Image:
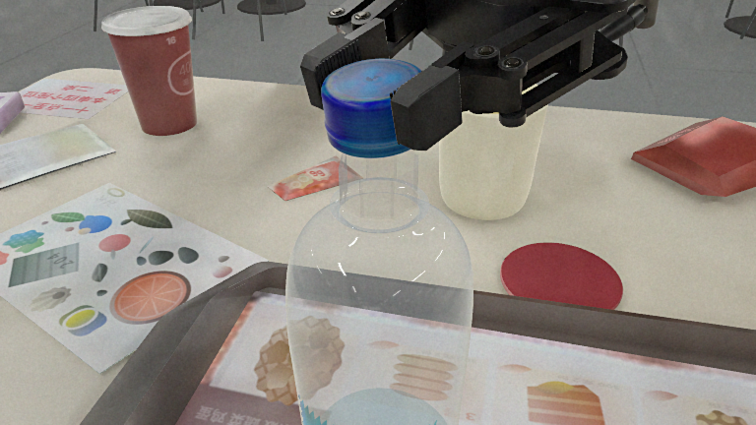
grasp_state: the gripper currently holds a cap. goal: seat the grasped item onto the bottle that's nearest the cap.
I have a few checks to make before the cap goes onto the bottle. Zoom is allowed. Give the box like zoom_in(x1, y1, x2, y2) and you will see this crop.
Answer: zoom_in(320, 60, 480, 220)
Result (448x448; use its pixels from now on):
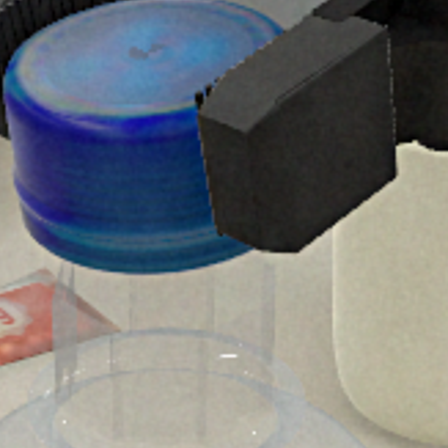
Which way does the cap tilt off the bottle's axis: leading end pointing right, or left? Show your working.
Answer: Leading end at (163, 197)
10 mm back along its center line: (154, 115)
If it were straight, that would be at (162, 111)
The difference has a component of 8.2 px left
At about 9.43 px/mm, that's 8.2 / 9.43 = 0.9 mm
Its top leans asin(0.9 / 10) = 5° that way, so its leading end points right
Answer: right
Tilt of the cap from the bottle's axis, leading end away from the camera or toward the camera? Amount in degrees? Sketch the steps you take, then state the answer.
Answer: If it were straight, the cap would be seen about 64° from end-on
It's seen about 59° from end-on
Its top leans 64 - 59 = 5° toward the camera, so its leading end points away from the camera
Answer: away, 5 degrees
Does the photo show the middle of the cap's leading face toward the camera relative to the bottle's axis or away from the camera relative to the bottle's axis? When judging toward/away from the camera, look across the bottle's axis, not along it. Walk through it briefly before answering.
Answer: Leading end at (163, 197), bottle at (165, 283)
Gap along the axis ≈ 9.3 mm
Pushed straight on, it lands at (164, 272)
Its miss has a component of 11.5 px away from the camera
Scale that way ≈ 4.27 px/mm
Offset = 11.5 / 4.27 = 2.7 mm
Answer: away
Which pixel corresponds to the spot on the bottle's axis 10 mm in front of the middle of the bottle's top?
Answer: (164, 202)
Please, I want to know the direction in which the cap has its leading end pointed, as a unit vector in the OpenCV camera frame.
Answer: [0.09, 0.78, 0.62]
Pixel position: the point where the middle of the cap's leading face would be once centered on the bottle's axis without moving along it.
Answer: (164, 207)
